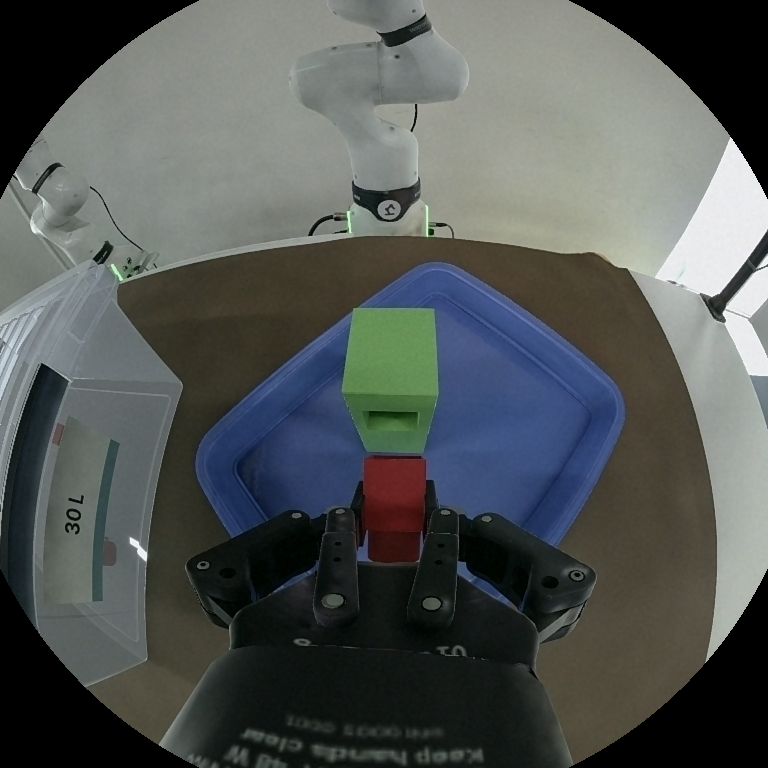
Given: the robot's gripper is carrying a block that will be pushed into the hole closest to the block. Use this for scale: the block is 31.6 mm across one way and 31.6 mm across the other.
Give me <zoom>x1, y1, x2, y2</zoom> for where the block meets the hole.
<zoom>280, 350, 530, 600</zoom>
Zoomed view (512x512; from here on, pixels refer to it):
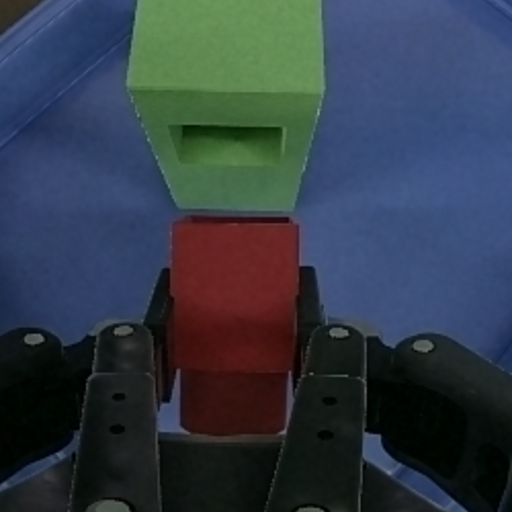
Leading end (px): [238, 219]
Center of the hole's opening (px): [228, 147]
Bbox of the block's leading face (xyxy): [170, 214, 300, 224]
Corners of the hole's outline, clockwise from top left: [167, 124], [287, 127], [281, 166], [179, 163]
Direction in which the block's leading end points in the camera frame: [0.02, -0.98, 0.18]
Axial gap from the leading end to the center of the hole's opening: 24 mm
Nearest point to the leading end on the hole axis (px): [225, 226]
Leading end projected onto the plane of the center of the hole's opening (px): [241, 135]
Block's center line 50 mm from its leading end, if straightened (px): [229, 406]
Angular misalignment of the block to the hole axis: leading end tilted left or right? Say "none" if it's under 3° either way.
none
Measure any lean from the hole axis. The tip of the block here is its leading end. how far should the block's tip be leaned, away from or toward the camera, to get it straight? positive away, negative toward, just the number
+17°
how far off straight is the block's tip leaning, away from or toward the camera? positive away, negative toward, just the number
-17°
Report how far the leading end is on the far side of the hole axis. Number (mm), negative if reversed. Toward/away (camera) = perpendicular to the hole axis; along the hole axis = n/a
-10
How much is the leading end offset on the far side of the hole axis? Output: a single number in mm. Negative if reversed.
-10
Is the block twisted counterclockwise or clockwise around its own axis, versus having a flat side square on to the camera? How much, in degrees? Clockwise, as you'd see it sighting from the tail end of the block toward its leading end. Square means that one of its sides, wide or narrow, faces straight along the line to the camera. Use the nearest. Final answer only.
Counterclockwise, 3°
